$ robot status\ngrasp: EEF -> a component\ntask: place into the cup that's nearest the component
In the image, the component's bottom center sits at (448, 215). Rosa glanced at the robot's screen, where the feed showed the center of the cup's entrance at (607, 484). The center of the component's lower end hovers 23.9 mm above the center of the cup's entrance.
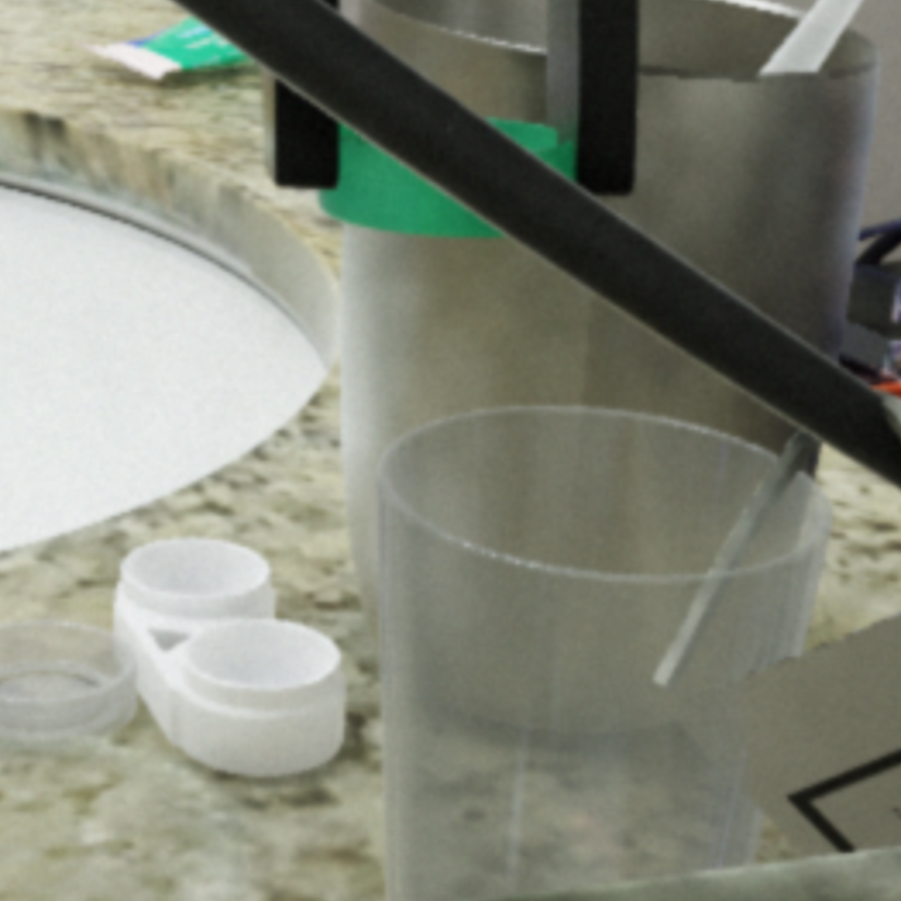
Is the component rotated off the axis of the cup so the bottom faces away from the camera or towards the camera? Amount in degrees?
towards, 5°
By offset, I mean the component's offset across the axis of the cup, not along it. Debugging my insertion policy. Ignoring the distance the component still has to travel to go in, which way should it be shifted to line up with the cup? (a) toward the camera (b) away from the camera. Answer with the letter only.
a
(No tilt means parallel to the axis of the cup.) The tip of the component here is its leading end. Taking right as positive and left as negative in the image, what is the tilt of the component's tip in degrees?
3°
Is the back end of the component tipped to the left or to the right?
left
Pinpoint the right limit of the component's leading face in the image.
(576, 222)
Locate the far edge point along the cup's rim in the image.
(605, 411)
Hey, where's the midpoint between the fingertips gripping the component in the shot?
(447, 191)
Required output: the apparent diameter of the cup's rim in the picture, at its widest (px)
432 px
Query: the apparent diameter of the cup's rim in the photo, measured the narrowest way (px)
158 px
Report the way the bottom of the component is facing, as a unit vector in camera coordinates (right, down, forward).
[-0.06, 0.90, 0.43]
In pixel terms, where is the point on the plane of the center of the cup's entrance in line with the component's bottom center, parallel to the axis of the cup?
(436, 409)
